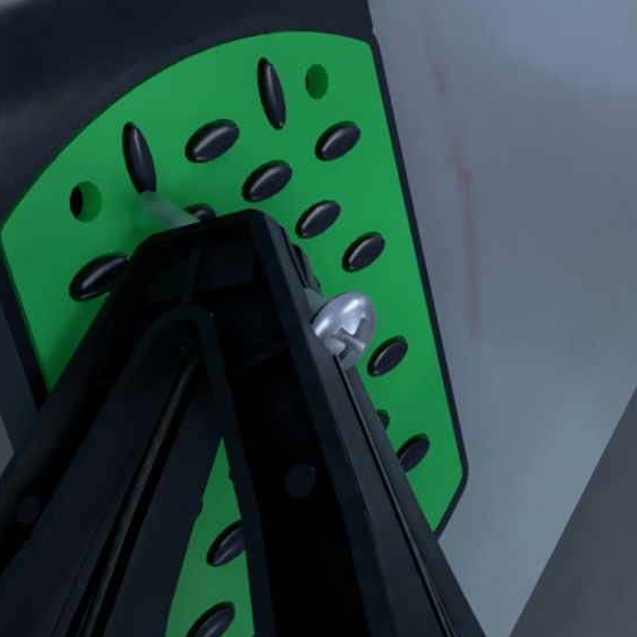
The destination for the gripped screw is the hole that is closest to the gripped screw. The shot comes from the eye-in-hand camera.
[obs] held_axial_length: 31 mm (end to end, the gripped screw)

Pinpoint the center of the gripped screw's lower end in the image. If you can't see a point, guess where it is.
[144, 207]
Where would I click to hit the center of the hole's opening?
[85, 202]
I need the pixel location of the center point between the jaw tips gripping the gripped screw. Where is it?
[227, 260]
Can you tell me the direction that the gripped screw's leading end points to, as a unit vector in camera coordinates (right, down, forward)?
[-0.53, -0.42, 0.74]
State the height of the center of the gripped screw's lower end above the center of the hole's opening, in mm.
3
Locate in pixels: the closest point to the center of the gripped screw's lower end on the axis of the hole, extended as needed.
[102, 202]
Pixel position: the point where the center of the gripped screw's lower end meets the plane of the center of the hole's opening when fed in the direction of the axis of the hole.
[127, 207]
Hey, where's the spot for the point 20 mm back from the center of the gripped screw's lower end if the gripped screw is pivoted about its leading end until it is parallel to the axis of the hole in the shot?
[289, 212]
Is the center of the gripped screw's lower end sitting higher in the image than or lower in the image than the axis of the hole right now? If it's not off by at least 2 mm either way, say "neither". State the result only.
neither
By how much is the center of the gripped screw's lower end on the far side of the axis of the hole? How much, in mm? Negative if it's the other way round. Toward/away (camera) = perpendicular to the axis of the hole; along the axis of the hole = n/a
6
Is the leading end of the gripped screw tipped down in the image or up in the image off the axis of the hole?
Up
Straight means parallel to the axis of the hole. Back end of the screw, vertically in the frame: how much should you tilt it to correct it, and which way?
20.4°, up
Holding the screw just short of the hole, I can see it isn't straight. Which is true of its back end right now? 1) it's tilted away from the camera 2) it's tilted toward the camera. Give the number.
2
